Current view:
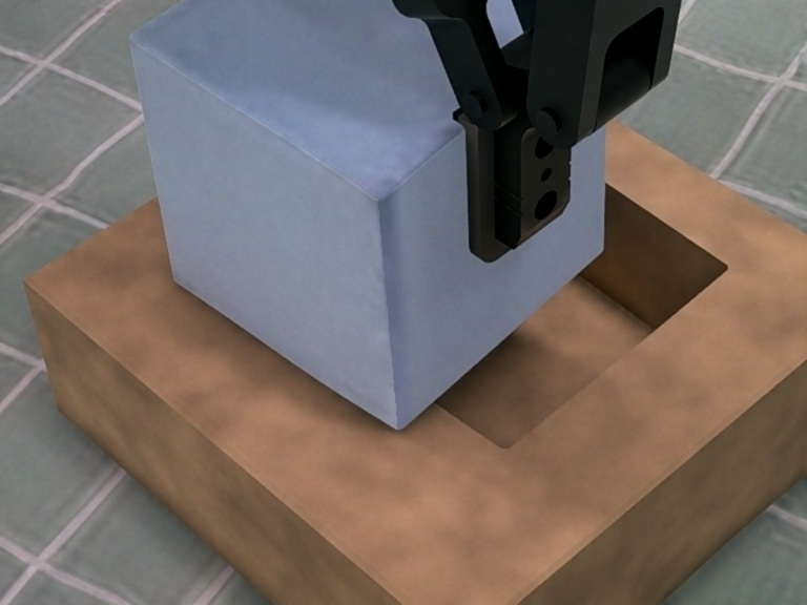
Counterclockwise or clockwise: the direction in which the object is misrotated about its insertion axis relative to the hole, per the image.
counterclockwise
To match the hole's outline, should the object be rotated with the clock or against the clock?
with
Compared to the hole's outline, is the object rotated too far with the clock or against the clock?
against
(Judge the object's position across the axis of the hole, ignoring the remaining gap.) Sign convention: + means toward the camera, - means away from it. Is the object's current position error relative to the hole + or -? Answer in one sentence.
The error is -.
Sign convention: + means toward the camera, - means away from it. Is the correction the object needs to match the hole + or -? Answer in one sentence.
The correction is +.
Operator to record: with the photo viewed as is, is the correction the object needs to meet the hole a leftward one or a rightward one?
Rightward
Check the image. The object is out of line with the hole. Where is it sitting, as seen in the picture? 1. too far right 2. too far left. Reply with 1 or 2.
2
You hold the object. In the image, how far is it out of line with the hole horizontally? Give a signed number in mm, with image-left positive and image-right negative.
+24 mm
